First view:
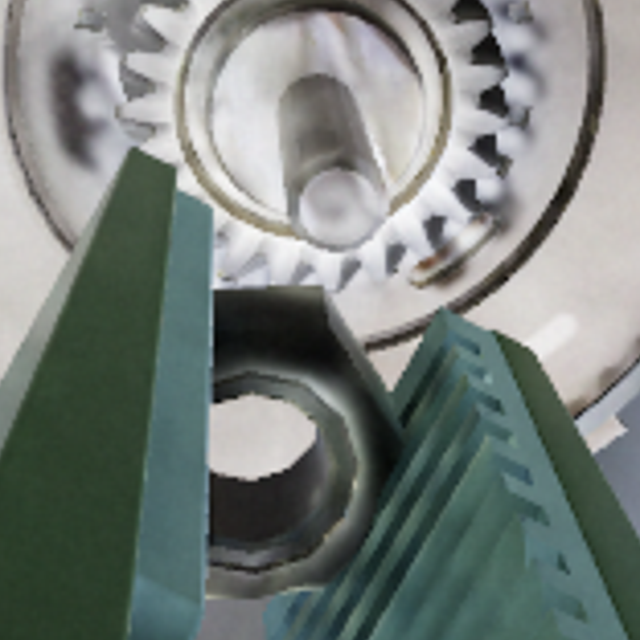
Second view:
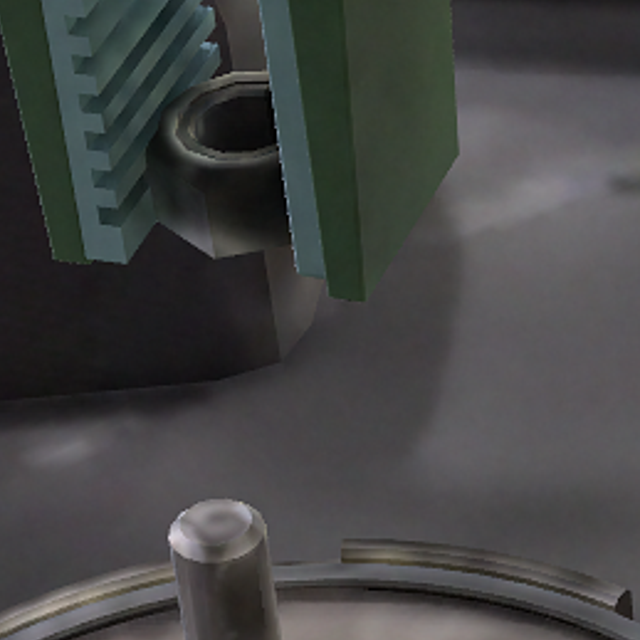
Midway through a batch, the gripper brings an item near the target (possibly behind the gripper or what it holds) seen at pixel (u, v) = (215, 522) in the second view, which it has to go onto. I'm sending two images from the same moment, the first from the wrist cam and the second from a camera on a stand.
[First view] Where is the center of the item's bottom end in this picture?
(249, 411)
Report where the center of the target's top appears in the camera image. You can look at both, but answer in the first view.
(338, 206)
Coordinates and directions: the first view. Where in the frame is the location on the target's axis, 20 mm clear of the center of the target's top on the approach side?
(356, 286)
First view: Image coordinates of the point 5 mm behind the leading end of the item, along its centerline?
(251, 447)
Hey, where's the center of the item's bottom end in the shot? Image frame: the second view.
(255, 196)
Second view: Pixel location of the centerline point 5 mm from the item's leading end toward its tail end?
(248, 151)
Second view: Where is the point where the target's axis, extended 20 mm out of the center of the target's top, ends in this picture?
(189, 353)
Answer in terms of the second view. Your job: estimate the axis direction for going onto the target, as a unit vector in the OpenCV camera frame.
[0.14, 0.79, 0.59]
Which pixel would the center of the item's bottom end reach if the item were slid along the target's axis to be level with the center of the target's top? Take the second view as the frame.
(296, 487)
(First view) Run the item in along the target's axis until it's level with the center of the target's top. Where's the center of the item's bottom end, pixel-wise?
(246, 244)
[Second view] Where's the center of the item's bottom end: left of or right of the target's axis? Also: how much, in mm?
8.0 mm right
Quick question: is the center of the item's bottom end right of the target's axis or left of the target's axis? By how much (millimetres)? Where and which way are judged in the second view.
8.0 mm right
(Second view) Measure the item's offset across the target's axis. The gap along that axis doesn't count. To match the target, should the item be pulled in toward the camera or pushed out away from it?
Pulled in
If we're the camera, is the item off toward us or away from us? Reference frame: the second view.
away from us
